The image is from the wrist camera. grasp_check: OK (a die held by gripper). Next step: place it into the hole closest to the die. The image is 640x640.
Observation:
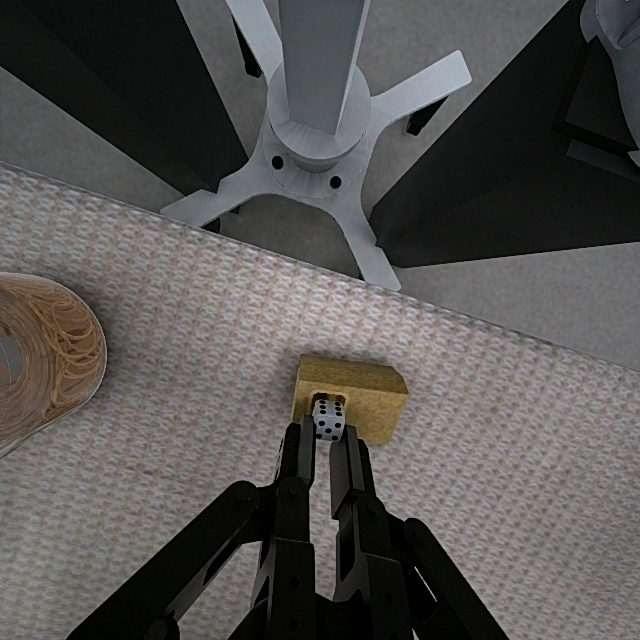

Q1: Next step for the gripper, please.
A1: Swing the die's rear end 8 deg away from the viewer, pivoting on its leading end. Then push it straight in.
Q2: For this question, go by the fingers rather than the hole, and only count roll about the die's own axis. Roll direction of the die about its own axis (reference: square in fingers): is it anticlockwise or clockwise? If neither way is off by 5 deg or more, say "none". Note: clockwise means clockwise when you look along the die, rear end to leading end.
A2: Anticlockwise
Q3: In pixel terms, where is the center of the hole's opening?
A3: (327, 405)
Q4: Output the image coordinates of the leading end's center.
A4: (327, 410)
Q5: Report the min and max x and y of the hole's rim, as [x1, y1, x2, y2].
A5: [308, 391, 346, 419]
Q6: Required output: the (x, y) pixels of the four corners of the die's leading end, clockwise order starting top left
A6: (315, 397), (343, 400), (338, 423), (311, 419)
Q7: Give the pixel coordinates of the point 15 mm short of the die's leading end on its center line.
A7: (328, 430)
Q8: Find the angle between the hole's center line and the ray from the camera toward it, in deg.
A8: 45 deg
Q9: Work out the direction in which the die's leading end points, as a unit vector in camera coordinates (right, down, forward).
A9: [-0.02, -0.38, 0.93]
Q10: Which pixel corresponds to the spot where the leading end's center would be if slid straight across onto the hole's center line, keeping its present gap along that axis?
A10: (327, 410)
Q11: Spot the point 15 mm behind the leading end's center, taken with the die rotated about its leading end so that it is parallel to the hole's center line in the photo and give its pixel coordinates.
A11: (327, 433)
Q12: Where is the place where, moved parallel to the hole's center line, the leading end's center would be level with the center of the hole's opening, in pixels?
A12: (326, 406)
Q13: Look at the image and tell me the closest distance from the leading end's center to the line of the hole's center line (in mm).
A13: 0 mm
